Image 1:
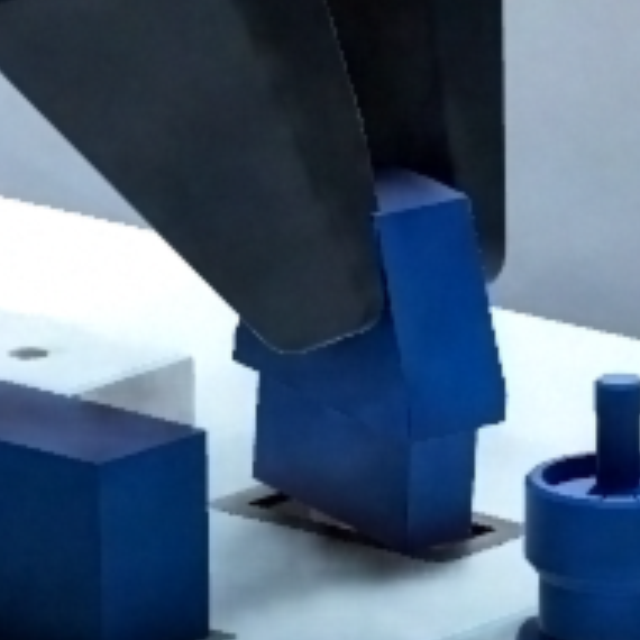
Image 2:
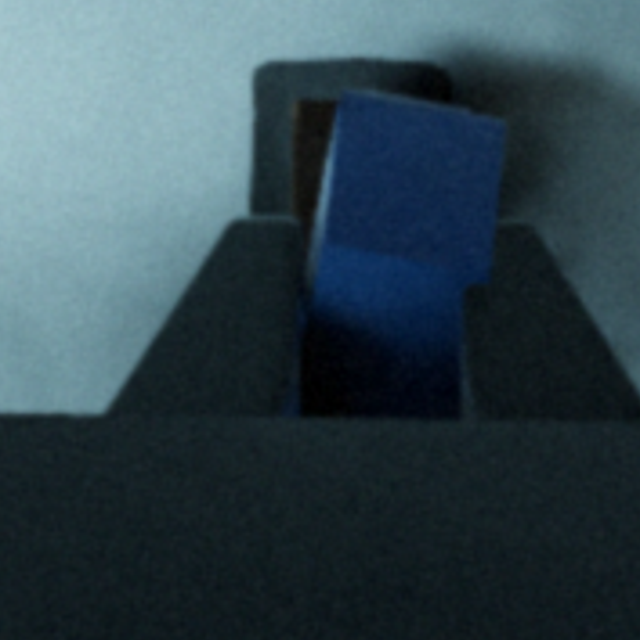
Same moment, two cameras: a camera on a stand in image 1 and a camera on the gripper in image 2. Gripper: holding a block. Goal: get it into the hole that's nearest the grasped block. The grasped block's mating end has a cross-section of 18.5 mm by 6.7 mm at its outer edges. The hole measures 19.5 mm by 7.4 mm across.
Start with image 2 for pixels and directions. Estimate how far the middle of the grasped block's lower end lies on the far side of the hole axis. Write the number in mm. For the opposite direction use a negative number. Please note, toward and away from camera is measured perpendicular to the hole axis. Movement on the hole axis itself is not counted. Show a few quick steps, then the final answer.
Image 2: leading end at x=388, y=242, hole at x=349, y=248
Image 1: leading end at x=360, y=508, hole at x=371, y=516
Let g be the gap along the axis, d the offset away from image 2's camera, and s the offset to the right in image 2
s ≈ 2.3 mm
In image 2 it looks -0.6 mm out along the axis: 0.31 g + 0.95 d - 0.02 s = -0.6
In image 1 it looks 0.6 mm out along the axis: 0.96 g + 0.2 d - 0.21 s = 0.6
Solving: g = 1.3 mm, d = -1.0 mm
Answer: -1.0
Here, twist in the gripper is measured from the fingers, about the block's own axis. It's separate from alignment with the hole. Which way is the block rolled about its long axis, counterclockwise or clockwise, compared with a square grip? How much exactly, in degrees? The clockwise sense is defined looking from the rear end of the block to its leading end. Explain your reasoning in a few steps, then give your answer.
Across its leading end, its midline runs from x=334, y=232 to x=441, y=253
Square in the fingers, that would run from x=333, y=242 to x=442, y=243
So it's rolled about 11° clockwise
Answer: Clockwise, 11°
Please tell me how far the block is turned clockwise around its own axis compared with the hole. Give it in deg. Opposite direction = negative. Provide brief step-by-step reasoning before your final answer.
Across its leading end, its midline runs from x=334, y=232 to x=441, y=253
Matched to the hole, that would run from x=333, y=241 to x=442, y=243
So it's rolled about 11° clockwise
Answer: 11
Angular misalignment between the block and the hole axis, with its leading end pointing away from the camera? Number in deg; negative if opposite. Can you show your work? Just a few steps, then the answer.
Leading end at x=388, y=242
20 mm back along its center line: x=388, y=321
If it were straight, that would be at x=381, y=353
The difference has a component of 32.3 px closer to the camera
At about 16.97 px/mm, that's 32.3 / 16.97 = 1.9 mm
Its rear end leans asin(1.9 / 20) = 5° that way, so its leading end points farther from the camera
Answer: 5
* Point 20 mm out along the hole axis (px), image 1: x=371, y=264
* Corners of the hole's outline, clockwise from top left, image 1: x=243, y=503, x=306, y=482, x=501, y=529, x=438, y=551
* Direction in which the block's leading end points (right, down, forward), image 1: [-0.04, 0.94, 0.35]
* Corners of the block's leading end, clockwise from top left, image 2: x=363, y=88, x=471, y=108, x=412, y=395, x=306, y=373
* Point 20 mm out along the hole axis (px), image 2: x=339, y=359
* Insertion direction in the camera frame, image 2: [0.11, -0.25, 0.96]
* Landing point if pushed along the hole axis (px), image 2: x=388, y=235
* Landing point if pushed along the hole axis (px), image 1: x=360, y=525
